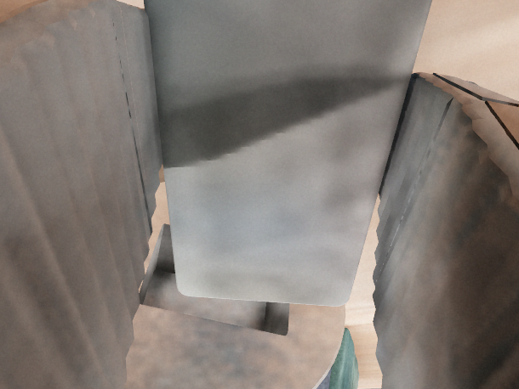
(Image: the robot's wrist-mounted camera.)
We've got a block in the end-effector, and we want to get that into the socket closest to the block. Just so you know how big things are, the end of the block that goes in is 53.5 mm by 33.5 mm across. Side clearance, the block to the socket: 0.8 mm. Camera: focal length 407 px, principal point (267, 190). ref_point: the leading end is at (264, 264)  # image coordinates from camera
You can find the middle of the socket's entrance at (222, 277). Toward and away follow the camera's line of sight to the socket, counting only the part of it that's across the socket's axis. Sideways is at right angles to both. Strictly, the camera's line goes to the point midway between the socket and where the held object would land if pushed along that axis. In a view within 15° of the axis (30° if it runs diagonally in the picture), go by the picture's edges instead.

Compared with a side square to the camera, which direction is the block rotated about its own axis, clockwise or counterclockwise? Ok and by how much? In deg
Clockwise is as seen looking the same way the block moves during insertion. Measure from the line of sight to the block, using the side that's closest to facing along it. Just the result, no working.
counterclockwise, 0.9 deg
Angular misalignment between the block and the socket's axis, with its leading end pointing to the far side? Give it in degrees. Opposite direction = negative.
-6.3
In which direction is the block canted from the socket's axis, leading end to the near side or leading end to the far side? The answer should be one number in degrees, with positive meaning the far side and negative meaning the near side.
-6.3
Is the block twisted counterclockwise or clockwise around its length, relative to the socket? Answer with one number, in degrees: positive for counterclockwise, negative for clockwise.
1.2
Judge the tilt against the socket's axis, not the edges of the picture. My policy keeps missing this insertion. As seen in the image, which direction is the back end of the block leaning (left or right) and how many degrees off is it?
Left, 16.6 degrees
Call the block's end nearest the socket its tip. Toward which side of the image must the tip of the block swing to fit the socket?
Left
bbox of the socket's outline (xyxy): [135, 223, 292, 336]
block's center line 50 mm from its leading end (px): (274, 136)
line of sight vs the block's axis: 42.9 deg
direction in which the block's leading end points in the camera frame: [-0.06, 0.80, 0.60]
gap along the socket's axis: 21 mm
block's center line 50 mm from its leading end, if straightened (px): (320, 165)
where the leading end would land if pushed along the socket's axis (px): (249, 291)
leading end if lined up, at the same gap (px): (234, 248)
